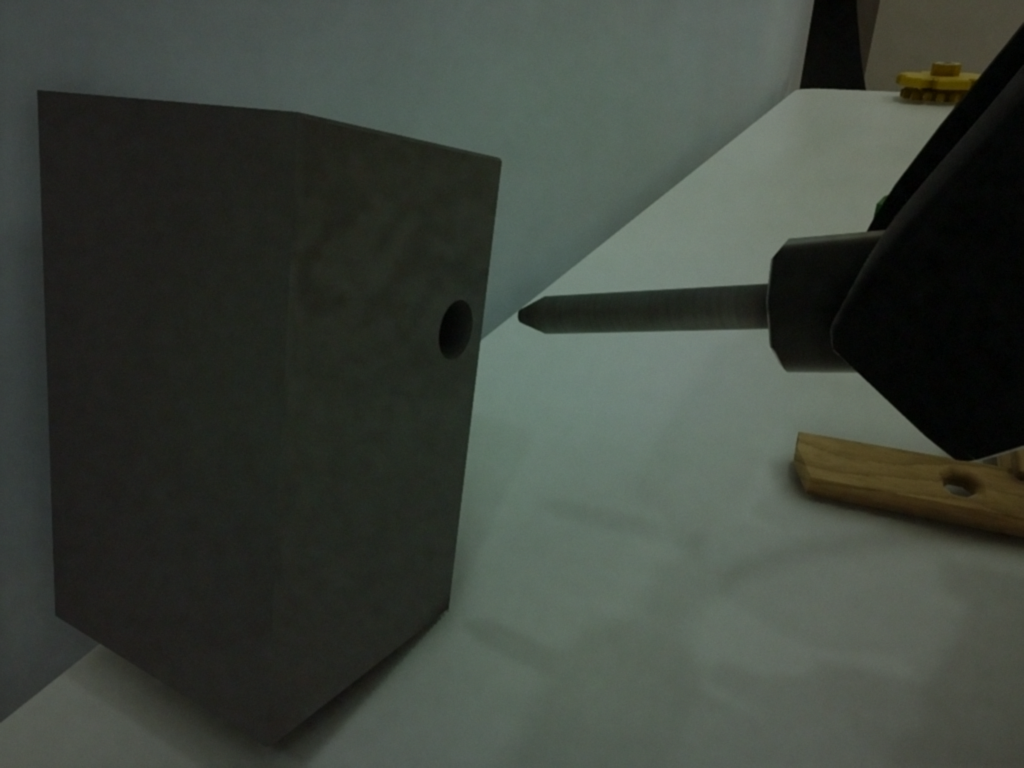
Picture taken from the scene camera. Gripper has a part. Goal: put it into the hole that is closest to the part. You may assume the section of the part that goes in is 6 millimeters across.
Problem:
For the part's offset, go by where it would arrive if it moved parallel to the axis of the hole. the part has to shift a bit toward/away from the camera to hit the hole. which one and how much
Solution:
away, 2 mm
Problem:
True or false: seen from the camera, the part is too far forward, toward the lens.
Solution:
True
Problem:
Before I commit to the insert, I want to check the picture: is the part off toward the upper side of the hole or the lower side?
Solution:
It's off toward the upper side in the picture.
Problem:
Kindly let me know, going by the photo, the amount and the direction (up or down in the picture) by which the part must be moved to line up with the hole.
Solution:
Down, 5 mm
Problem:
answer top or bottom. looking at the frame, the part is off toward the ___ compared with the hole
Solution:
top
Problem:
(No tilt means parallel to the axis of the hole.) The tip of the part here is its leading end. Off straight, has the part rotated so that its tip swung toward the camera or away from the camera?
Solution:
Away from the camera
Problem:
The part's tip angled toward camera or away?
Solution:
away
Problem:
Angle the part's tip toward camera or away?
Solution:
toward
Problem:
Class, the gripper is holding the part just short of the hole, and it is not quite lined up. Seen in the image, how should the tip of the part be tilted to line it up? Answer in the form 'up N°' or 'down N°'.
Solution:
up 12°
